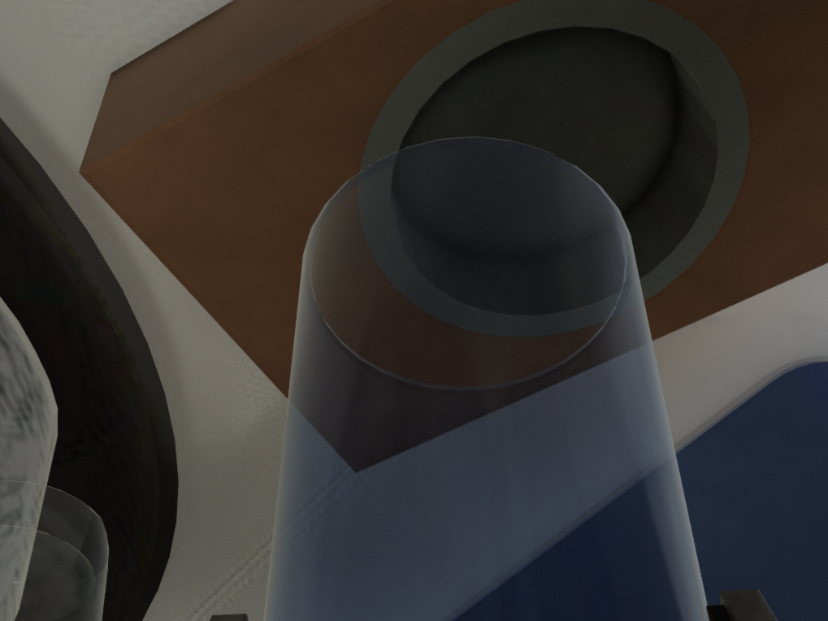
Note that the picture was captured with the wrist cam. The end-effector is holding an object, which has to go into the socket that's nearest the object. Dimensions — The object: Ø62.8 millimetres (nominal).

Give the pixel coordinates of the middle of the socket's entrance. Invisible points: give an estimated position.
[555, 187]
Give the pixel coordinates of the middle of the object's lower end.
[466, 276]
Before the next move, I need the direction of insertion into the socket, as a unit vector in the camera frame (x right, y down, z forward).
[-0.12, -0.63, 0.77]
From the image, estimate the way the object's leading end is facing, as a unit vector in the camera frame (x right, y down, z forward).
[0.01, -0.66, 0.75]
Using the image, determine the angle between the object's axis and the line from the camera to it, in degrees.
39
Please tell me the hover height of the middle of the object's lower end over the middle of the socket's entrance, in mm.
9.3
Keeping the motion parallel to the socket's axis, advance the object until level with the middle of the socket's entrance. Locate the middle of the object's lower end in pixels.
[459, 248]
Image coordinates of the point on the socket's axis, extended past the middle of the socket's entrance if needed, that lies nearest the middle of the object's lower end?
[566, 213]
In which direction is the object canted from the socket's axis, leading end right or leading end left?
Right
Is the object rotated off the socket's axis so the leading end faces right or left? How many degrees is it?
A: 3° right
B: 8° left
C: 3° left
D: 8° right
D
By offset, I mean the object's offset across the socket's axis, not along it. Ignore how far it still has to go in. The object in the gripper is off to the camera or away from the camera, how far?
Away from the camera, 5.9 mm.
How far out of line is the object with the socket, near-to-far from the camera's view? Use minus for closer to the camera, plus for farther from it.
+5.9 mm
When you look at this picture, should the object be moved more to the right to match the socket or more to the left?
right
